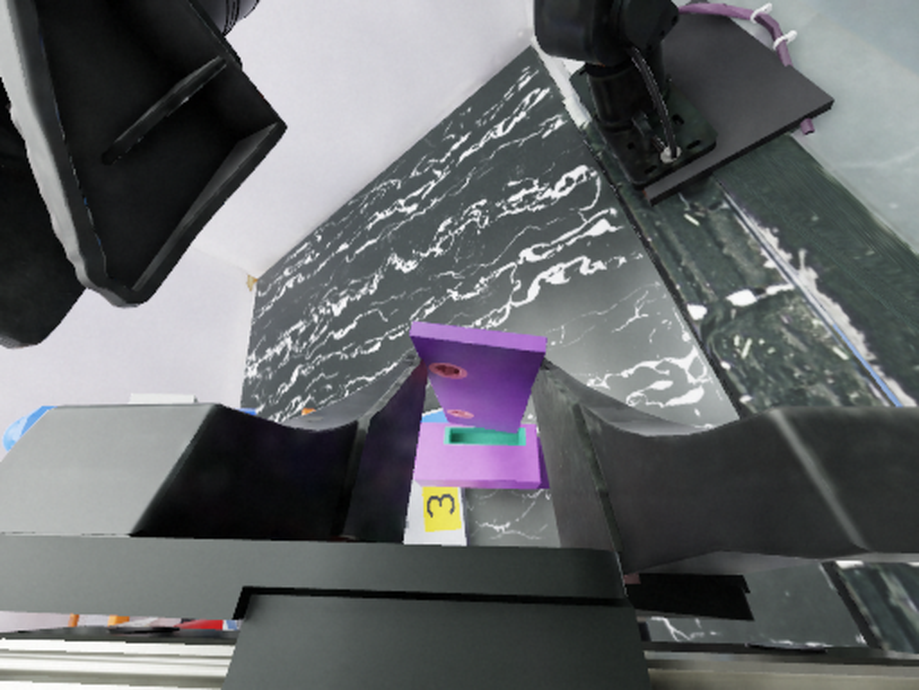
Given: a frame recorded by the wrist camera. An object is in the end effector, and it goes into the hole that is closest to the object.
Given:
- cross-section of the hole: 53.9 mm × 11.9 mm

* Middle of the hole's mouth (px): (484, 436)
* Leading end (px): (482, 423)
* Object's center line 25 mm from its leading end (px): (481, 414)
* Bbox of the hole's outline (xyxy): [448, 427, 520, 444]
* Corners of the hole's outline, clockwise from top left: (449, 427), (519, 428), (520, 444), (448, 443)
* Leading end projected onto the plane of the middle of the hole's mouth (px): (483, 435)

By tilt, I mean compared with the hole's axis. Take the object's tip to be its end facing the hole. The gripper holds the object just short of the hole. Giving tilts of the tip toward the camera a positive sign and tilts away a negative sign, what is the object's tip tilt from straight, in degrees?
-6°

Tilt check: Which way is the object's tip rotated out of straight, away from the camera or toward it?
The tip is rotated 6° away from the camera.

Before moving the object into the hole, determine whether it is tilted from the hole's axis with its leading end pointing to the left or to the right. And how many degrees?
0°

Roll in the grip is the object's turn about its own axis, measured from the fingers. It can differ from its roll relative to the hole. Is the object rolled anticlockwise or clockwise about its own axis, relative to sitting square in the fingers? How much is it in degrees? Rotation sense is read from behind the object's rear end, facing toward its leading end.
9° clockwise

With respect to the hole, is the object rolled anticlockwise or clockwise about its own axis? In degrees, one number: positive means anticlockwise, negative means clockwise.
-8

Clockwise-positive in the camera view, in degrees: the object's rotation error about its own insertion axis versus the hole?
8°

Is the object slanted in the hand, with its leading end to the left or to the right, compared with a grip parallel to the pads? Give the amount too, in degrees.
1° right

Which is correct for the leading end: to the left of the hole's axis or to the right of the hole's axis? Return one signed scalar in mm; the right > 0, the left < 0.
-0.9
